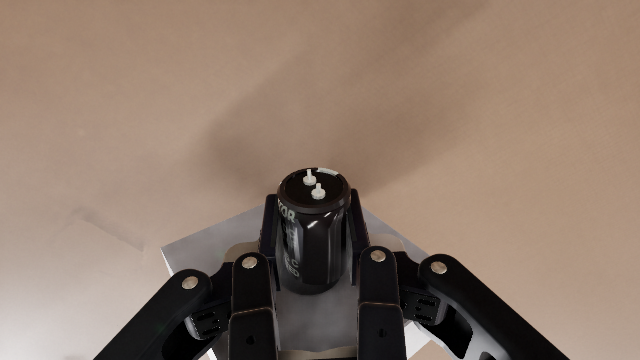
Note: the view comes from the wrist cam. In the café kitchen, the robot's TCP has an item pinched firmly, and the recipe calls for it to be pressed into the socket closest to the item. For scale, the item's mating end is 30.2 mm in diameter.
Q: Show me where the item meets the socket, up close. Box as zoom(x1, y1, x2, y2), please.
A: zoom(250, 150, 450, 350)
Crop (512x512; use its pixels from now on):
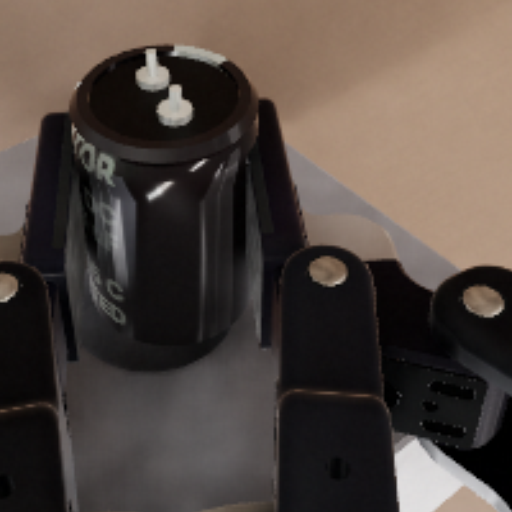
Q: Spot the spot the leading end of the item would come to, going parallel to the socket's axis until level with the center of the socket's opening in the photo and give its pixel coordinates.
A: (172, 292)
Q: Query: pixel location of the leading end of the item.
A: (172, 282)
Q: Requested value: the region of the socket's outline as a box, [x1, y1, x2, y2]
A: [67, 242, 235, 372]
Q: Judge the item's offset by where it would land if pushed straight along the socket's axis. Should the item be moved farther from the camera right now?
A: No
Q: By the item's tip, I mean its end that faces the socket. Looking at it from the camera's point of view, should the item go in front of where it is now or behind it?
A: front
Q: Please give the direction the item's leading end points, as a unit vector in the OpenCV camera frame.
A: [0.02, 0.82, 0.58]
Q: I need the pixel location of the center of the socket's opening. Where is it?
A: (151, 302)
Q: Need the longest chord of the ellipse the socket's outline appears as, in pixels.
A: 168
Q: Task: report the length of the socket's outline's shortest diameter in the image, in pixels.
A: 129
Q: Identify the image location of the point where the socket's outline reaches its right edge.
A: (235, 298)
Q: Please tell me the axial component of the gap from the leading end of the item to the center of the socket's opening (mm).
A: 2.6
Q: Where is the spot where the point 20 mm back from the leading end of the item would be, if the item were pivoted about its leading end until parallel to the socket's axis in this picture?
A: (170, 202)
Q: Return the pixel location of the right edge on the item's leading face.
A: (253, 278)
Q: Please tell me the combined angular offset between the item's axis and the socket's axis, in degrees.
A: 1
